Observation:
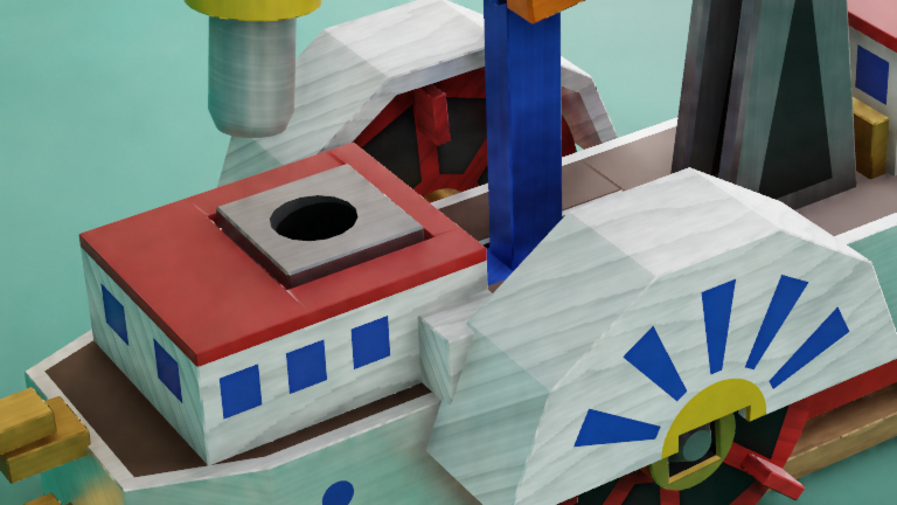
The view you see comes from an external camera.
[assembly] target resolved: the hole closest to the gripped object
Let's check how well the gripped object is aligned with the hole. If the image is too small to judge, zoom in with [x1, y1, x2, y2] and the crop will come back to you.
[50, 0, 430, 380]
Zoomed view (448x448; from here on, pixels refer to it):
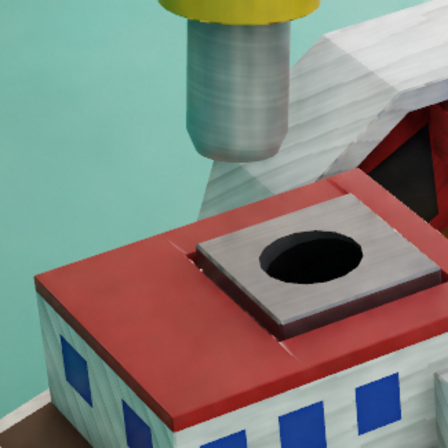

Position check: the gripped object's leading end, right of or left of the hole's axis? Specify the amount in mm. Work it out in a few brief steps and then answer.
Leading end at (237, 148), hole at (311, 257)
Gap along the axis ≈ 19.8 mm
Pushed straight in, it lands at (248, 271)
Its miss has a component of 63.7 px left
Scale that way ≈ 7.06 px/mm
Offset = 63.7 / 7.06 = 9.0 mm
Final answer: 9.0 mm left

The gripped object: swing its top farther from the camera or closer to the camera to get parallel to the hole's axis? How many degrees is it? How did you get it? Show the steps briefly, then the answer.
If it were straight, the gripped object would be seen about 61° from end-on
It's seen about 70° from end-on
Its top leans 70 - 61 = 9° farther from the camera, so its leading end points closer to the camera
Final answer: 9° closer

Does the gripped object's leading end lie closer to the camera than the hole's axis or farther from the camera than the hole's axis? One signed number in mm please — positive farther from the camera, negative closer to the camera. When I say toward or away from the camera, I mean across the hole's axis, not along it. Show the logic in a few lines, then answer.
Leading end at (237, 148), hole at (311, 257)
Gap along the axis ≈ 19.8 mm
Pushed straight in, it lands at (248, 271)
Its miss has a component of 8.7 px closer to the camera
Scale that way ≈ 3.64 px/mm
Offset = 8.7 / 3.64 = 2.4 mm
Final answer: -2.4

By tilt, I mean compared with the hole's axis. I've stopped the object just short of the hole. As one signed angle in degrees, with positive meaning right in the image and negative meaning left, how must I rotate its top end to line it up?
-6°
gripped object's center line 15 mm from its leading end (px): (238, 44)
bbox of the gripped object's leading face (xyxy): [190, 133, 283, 164]
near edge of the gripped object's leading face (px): (238, 164)
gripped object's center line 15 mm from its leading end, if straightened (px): (228, 51)
